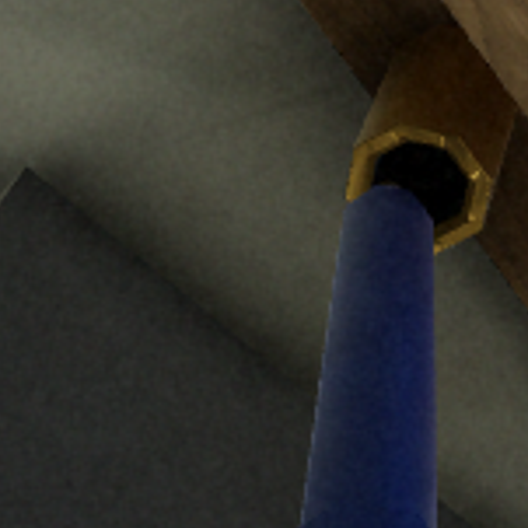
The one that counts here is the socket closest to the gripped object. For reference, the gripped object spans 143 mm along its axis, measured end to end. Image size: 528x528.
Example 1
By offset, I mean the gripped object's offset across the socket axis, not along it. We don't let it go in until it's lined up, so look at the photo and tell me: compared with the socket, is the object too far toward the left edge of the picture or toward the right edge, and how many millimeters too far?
Toward the left edge, 3 mm

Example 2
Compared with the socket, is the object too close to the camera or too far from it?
Too far

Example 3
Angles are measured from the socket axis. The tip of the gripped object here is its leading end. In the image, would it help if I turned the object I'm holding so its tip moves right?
Yes

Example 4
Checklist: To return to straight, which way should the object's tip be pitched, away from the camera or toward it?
The tip should be pitched 16° toward the camera.

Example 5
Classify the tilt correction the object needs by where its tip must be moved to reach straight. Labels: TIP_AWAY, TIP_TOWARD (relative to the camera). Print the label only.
TIP_TOWARD

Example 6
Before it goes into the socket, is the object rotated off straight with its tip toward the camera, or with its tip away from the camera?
It's rotated with its tip away from the camera.
